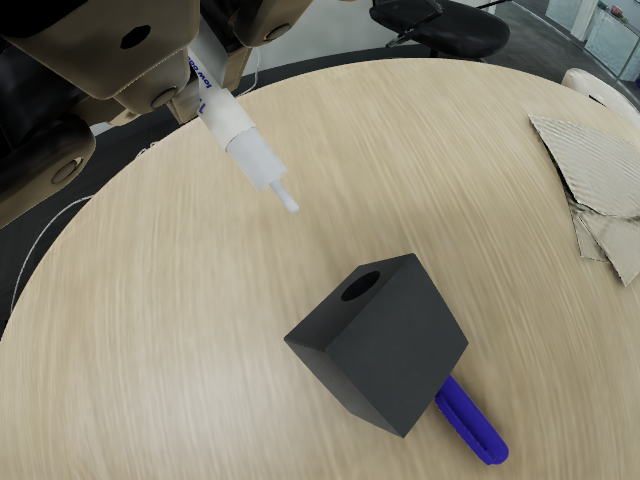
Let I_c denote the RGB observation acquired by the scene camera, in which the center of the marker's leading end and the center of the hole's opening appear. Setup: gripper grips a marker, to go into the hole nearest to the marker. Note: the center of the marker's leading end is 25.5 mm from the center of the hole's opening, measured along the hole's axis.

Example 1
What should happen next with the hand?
Move the marker 2.1 mm to the right and 2.3 mm nearer to the camera. Then guide it straight in.

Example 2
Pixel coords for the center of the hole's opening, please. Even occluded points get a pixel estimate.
[360, 285]

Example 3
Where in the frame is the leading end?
[296, 212]

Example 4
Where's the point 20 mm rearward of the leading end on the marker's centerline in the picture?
[252, 153]

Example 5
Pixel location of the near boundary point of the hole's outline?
[365, 292]

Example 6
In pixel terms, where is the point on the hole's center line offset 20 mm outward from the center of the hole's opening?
[316, 225]

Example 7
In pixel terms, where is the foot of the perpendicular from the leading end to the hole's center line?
[303, 207]

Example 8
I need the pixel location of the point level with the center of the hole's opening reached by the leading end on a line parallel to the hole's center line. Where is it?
[352, 288]
